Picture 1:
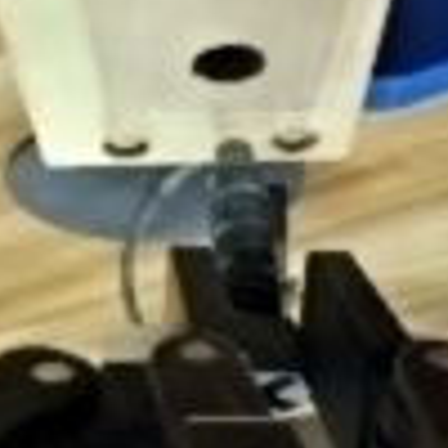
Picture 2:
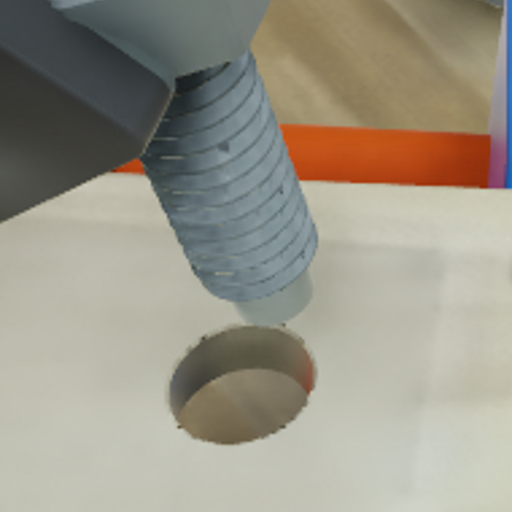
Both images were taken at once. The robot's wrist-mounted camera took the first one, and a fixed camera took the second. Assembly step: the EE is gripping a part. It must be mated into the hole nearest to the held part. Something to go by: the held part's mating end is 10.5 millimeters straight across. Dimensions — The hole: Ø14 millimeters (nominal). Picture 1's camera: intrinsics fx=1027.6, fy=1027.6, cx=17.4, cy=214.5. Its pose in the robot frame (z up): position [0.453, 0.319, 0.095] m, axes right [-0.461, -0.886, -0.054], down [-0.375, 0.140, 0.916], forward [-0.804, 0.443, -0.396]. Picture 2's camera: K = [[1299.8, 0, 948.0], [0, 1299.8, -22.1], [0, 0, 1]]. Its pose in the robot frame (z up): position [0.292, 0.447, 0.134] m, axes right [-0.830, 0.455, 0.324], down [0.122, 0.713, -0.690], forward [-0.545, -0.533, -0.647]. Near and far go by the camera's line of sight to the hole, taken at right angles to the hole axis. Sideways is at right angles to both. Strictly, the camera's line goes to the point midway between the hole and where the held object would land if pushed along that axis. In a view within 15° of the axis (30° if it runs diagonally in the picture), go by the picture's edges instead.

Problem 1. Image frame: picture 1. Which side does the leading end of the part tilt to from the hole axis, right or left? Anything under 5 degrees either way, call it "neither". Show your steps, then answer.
Leading end at [233, 150]
30 mm back along its center line: [246, 283]
If it were straight, that would be at [238, 299]
The difference has a component of 8.8 px right
At about 5.79 px/mm, that's 8.8 / 5.79 = 1.5 mm
Its rear end leans asin(1.5 / 30) = 3° that way, so its leading end points left
=> neither

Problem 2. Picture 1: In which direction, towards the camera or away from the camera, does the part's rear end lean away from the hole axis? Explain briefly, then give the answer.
If it were straight, the part would be seen about 63° from end-on
It's seen about 51° from end-on
Its rear end leans 63 - 51 = 12° towards the camera, so its leading end points away from the camera
=> towards

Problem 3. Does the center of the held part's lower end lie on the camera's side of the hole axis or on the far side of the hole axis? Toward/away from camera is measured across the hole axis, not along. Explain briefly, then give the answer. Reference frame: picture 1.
Picture 1: leading end at [233, 150], hole at [229, 65]
Picture 2: leading end at [276, 297], hole at [242, 381]
Let g be the gap along the axis, d the offset away from picture 1's camera, and s the offset to the right in picture 1
s ≈ 0.2 mm
In picture 1 it looks 16.1 mm out along the axis: 0.85 g + 0.52 d = 16.1
In picture 2 it looks 3.4 mm across the axis (right is positive): 0.98 d + 0.17 s = 3.4
Solving: g = 16.8 mm, d = 3.4 mm
=> far side

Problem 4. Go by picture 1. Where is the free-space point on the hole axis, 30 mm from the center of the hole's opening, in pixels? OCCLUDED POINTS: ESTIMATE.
[233, 205]

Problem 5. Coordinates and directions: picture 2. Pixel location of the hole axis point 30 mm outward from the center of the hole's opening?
[234, 226]

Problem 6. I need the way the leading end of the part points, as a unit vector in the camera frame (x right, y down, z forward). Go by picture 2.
[-0.11, 0.73, 0.68]

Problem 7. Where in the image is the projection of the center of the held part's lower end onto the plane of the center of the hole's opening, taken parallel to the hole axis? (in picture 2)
[278, 378]

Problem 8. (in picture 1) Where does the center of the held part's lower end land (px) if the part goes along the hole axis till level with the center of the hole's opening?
[230, 74]
